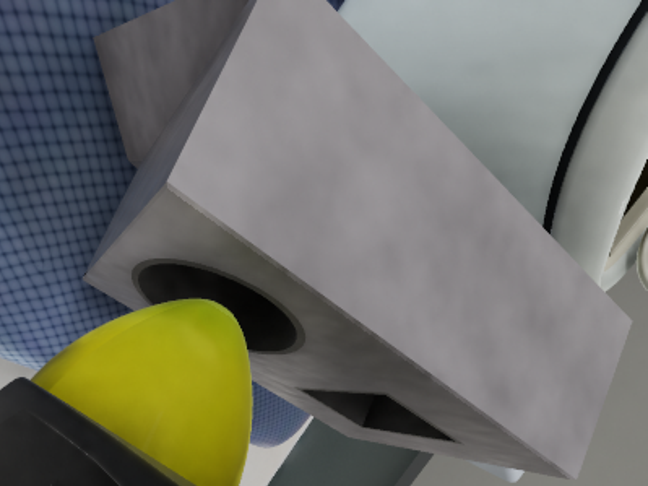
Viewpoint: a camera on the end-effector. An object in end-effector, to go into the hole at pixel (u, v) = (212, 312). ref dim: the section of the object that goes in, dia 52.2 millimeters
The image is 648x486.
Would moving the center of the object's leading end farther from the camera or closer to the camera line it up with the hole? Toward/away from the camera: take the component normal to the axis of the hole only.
Farther
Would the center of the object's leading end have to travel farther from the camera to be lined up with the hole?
Yes
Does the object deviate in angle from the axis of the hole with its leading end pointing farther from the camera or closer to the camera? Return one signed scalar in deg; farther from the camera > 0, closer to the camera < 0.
-8
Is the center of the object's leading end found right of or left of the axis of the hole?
Right
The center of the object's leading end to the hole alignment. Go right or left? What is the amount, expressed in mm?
Left, 1.8 mm
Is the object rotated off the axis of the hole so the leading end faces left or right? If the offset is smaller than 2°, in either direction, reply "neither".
Right
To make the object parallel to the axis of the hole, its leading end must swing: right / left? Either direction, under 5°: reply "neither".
Left
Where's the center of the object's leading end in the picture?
[222, 307]
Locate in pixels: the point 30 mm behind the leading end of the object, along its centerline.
[148, 412]
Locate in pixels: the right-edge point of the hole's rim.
[291, 346]
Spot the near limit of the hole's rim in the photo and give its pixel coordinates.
[228, 278]
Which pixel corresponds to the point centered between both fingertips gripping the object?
[91, 426]
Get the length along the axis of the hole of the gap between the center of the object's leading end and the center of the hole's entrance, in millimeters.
10.3 mm
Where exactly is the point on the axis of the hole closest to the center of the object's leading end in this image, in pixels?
[199, 341]
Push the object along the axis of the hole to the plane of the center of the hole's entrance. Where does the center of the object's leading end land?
[240, 269]
